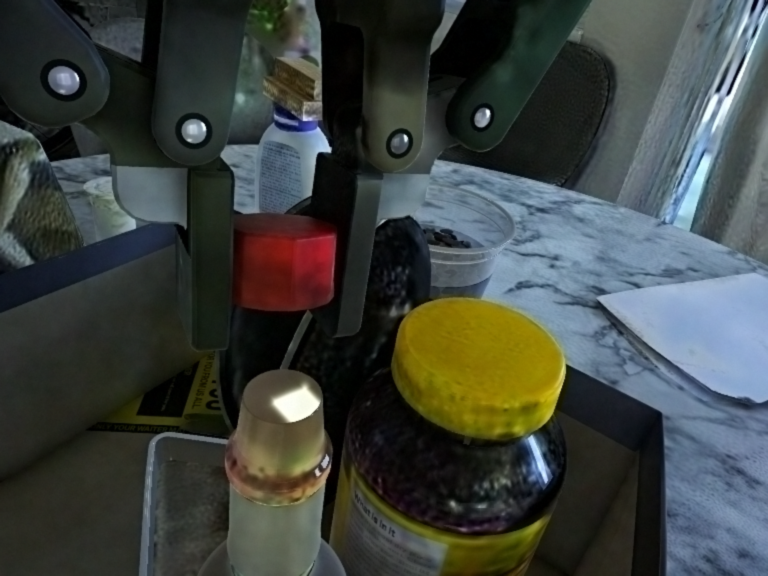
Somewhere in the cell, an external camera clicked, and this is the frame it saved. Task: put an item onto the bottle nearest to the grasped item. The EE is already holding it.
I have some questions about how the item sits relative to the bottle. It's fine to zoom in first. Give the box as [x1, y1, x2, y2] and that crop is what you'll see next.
[100, 110, 450, 460]
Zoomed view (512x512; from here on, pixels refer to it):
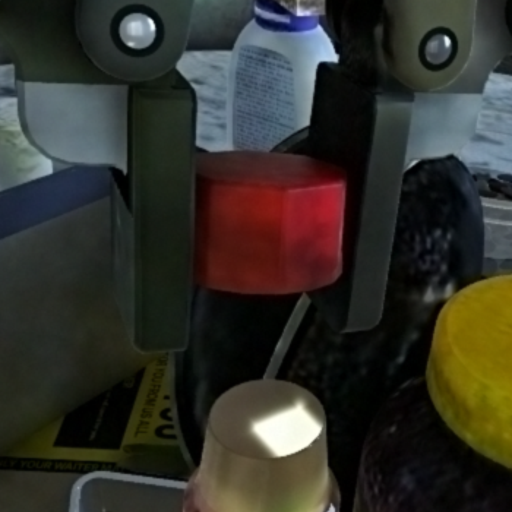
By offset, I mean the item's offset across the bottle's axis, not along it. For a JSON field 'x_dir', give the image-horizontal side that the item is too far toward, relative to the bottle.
left
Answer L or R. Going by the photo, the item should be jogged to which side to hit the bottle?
R
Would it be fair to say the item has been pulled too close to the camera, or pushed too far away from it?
pushed
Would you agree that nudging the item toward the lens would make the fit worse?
No
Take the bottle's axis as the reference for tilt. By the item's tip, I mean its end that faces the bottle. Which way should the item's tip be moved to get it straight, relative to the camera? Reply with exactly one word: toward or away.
away
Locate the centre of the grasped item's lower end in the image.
[258, 265]
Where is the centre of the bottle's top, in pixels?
[267, 416]
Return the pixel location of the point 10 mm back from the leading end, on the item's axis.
[261, 198]
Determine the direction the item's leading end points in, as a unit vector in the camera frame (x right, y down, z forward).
[-0.09, 0.95, 0.29]
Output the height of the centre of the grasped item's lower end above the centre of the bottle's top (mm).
25.2 mm
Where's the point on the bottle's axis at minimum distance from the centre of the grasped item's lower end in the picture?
[274, 284]
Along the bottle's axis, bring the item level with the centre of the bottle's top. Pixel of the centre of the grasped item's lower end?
[253, 395]
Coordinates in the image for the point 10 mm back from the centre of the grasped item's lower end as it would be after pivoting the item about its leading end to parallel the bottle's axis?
[260, 205]
